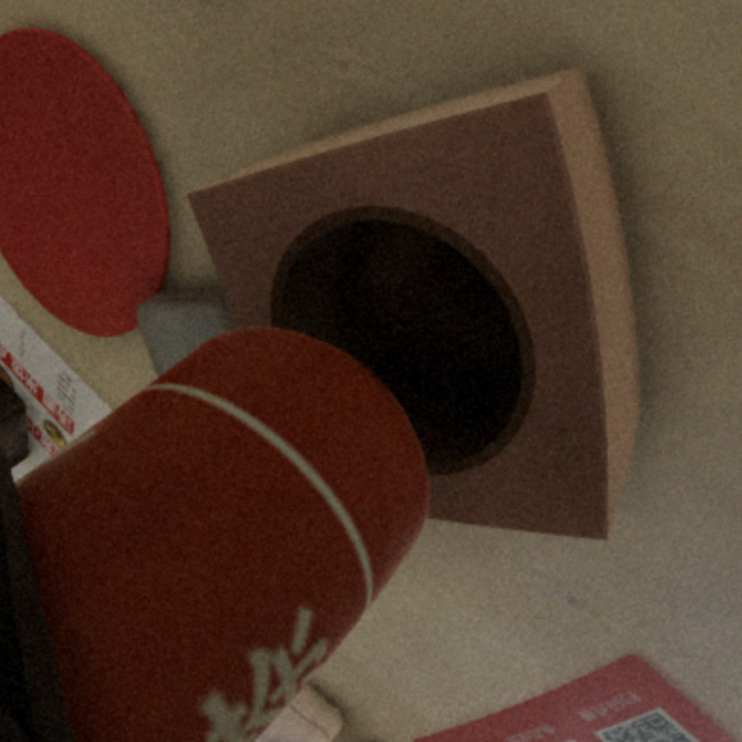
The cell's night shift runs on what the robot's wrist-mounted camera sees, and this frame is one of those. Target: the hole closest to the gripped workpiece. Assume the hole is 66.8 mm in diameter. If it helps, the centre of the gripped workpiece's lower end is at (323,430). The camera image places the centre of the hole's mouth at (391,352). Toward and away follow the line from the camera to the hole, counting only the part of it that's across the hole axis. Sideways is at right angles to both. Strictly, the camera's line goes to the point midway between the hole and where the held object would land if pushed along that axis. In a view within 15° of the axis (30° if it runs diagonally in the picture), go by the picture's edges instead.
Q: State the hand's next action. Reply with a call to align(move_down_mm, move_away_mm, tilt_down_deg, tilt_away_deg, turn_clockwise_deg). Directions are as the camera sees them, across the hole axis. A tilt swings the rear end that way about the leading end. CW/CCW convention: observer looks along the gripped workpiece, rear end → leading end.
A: align(-1.0, -12.1, -1, -4, 0)
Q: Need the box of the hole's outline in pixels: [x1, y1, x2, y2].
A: [280, 221, 520, 464]
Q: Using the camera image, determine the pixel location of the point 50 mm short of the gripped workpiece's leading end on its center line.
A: (173,576)
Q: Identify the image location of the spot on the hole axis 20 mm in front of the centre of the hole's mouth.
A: (351,394)
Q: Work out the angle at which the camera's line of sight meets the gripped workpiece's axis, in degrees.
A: 53°
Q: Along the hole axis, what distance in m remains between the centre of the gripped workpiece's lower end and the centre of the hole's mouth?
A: 0.0226 m
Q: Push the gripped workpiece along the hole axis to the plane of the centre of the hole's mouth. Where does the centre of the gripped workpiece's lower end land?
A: (369,382)
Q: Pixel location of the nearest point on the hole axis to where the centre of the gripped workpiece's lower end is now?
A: (345,400)
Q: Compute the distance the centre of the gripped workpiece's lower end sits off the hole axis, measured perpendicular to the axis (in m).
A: 0.0122 m
